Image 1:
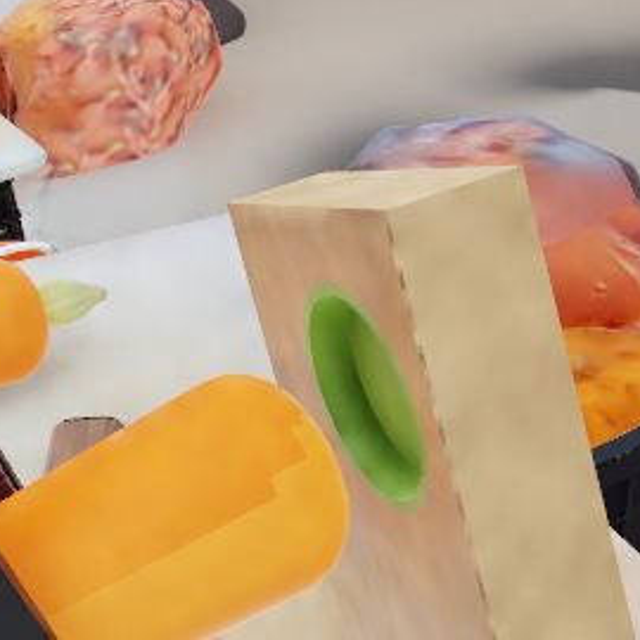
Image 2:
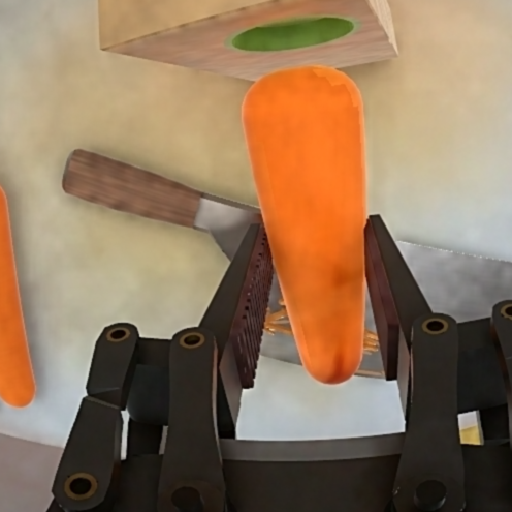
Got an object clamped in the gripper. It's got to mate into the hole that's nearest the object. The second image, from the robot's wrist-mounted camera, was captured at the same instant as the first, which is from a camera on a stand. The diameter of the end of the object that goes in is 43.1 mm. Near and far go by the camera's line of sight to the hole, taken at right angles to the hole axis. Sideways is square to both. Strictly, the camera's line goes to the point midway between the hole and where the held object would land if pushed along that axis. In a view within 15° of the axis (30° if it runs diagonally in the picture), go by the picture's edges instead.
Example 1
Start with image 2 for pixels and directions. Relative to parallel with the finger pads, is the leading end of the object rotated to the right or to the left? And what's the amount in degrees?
left, 2.3°
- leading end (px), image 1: [321, 447]

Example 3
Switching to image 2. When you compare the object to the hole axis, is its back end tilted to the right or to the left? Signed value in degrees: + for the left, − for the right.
1.0
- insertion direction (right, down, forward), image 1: [0.92, -0.29, 0.27]
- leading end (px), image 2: [296, 67]

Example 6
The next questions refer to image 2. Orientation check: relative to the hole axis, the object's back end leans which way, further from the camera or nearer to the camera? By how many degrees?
further, 8.3°

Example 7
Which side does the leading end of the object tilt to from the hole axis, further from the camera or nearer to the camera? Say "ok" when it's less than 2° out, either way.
nearer
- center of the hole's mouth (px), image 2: [293, 36]
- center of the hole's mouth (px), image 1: [360, 396]
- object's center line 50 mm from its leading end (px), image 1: [104, 562]
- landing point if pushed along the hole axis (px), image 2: [293, 41]
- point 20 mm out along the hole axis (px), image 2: [300, 90]
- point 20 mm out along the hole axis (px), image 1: [274, 429]
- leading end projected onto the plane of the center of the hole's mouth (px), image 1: [364, 430]
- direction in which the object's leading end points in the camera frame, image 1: [0.89, -0.41, 0.19]

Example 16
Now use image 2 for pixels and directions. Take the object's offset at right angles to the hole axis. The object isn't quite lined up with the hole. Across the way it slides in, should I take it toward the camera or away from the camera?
toward

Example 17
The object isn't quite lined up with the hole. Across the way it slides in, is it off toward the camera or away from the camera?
away
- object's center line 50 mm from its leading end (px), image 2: [312, 196]

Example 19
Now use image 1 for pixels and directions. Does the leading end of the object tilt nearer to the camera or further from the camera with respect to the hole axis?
nearer

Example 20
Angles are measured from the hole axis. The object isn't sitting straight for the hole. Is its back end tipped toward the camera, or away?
Away
